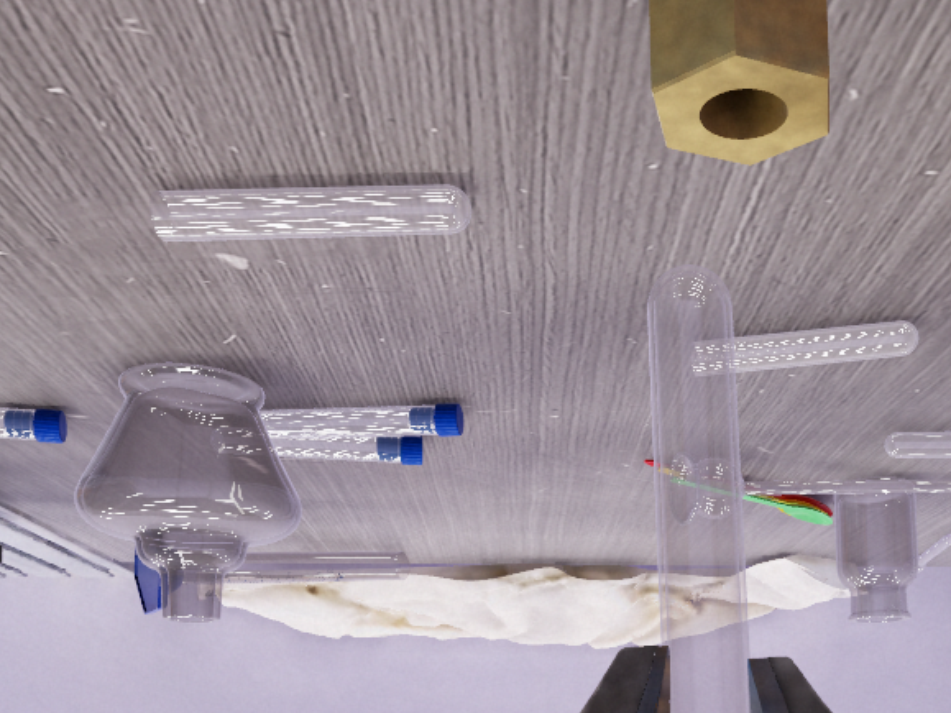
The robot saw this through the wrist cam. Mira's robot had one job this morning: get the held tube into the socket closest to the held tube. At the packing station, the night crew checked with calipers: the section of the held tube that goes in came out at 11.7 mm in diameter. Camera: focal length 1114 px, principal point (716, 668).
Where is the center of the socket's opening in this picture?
(743, 115)
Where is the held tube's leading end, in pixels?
(688, 268)
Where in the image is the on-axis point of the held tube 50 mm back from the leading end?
(704, 630)
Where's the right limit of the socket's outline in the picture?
(788, 113)
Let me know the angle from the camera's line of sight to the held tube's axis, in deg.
66°
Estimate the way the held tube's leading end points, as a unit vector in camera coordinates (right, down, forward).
[-0.05, -1.00, 0.07]
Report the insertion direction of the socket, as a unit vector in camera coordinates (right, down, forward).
[-0.03, -1.00, 0.08]
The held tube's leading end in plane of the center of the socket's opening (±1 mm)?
no
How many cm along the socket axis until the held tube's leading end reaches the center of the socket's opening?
2.4 cm
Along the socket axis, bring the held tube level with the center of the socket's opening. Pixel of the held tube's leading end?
(683, 101)
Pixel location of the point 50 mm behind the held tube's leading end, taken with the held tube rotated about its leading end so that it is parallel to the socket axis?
(697, 630)
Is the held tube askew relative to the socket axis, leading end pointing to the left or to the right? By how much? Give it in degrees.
left, 1°
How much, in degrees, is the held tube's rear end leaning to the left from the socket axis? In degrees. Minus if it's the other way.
-1
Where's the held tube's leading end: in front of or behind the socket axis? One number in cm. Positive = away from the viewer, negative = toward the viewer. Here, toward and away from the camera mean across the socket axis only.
-0.4
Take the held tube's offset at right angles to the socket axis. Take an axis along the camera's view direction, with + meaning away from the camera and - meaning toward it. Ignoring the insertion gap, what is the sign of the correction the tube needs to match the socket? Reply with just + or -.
+
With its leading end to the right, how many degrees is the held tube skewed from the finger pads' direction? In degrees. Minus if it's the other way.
0
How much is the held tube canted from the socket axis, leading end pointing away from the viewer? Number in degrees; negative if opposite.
0
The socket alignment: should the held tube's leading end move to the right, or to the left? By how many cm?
right, 0.8 cm
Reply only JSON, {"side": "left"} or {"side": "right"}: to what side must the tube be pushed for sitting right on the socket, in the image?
{"side": "right"}
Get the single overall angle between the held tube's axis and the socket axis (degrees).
1°
